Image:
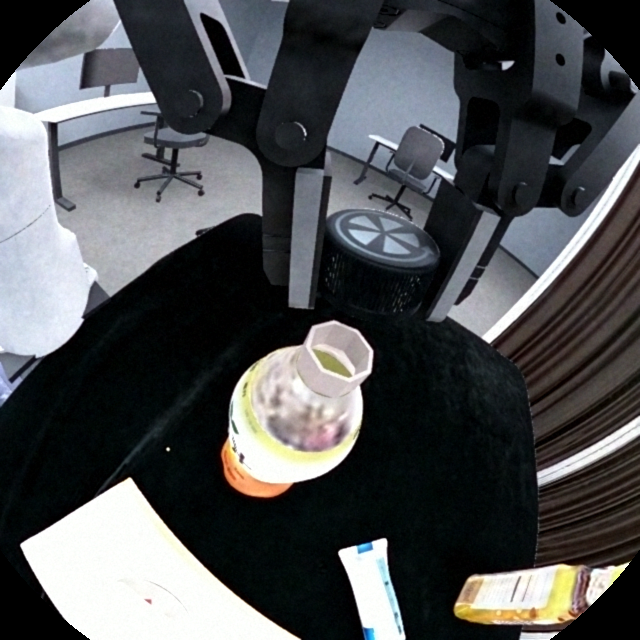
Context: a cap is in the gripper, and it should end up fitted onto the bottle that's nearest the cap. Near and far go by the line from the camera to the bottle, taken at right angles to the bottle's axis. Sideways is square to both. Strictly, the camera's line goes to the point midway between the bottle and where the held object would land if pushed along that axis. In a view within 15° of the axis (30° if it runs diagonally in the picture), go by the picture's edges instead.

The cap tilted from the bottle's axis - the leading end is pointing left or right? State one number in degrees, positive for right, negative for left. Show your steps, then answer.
Leading end at (369, 281)
10 mm back along its center line: (378, 252)
If it were straight, that would be at (385, 254)
The difference has a component of 7.1 px left
At about 3.79 px/mm, that's 7.1 / 3.79 = 1.9 mm
Its tail end leans asin(1.9 / 10) = 11° that way, so its leading end points right
Final answer: +11

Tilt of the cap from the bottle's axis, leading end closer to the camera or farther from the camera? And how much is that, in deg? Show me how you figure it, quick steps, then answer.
If it were straight, the cap would be seen about 59° from end-on
It's seen about 53° from end-on
Its tail end leans 59 - 53 = 6° closer to the camera, so its leading end points farther from the camera
Final answer: 6° farther

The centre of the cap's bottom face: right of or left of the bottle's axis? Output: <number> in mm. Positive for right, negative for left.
-4.2

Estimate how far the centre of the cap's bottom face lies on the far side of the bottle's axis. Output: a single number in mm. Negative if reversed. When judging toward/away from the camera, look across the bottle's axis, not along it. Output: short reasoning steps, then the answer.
Leading end at (369, 281), bottle at (341, 349)
Gap along the axis ≈ 27.5 mm
Pushed straight on, it lands at (333, 339)
Its miss has a component of 3.9 px farther from the camera
Scale that way ≈ 2.07 px/mm
Offset = 3.9 / 2.07 = 1.9 mm
Final answer: +1.9
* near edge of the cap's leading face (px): (347, 315)
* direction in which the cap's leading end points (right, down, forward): [-0.13, 0.67, 0.73]
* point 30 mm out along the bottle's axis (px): (384, 286)
